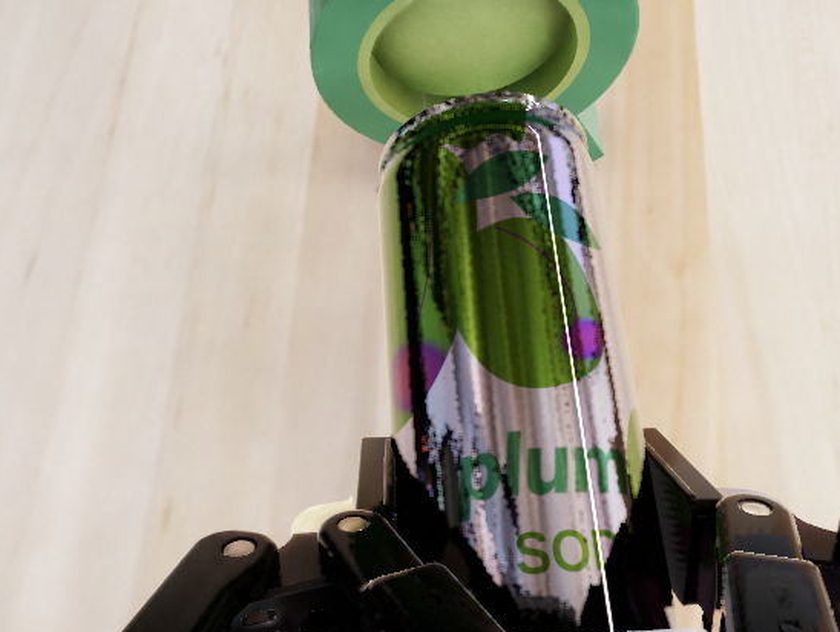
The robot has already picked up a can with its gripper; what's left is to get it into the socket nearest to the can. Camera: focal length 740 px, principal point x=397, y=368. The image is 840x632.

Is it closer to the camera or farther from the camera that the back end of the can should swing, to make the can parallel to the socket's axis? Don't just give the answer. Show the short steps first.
Leading end at x=481, y=163
50 mm back along its center line: x=503, y=347
If it were straight, that would be at x=502, y=352
The difference has a component of 3.9 px closer to the camera
At about 1.4 px/mm, that's 3.9 / 1.4 = 2.8 mm
Its back end leans asin(2.8 / 50) = 3° that way, so its leading end points farther from the camera
Answer: Farther
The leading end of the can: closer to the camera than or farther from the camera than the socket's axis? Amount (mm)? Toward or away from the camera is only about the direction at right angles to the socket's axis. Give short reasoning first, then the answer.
Leading end at x=481, y=163, socket at x=472, y=62
Gap along the axis ≈ 30.8 mm
Pushed straight in, it lands at x=469, y=62
Its miss has a component of 0.8 px closer to the camera
Scale that way ≈ 2.61 px/mm
Offset = 0.8 / 2.61 = 0.3 mm
Answer: 0.3 mm closer
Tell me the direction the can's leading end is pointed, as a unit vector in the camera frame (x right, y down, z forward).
[-0.06, -0.93, 0.36]
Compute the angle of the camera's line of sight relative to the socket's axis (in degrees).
50
